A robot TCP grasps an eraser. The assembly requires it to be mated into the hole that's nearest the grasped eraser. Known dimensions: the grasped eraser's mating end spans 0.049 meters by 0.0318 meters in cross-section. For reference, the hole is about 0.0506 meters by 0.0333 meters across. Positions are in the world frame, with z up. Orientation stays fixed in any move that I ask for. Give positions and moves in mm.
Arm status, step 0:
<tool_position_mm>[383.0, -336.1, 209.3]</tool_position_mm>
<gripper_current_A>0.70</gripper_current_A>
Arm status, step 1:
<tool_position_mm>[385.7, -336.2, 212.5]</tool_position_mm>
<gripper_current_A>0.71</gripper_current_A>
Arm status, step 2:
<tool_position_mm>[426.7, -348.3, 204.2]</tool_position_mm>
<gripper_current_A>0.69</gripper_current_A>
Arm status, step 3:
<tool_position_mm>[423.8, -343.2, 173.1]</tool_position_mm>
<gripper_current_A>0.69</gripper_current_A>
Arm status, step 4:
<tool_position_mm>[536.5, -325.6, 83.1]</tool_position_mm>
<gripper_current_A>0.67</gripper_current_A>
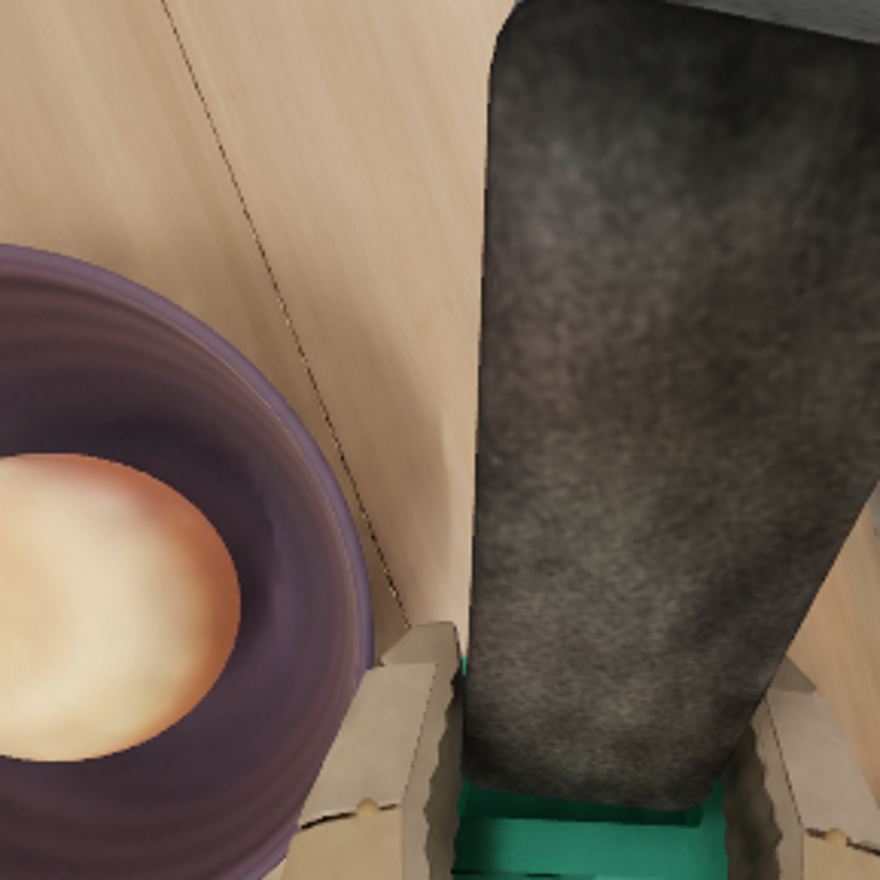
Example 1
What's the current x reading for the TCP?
536.5
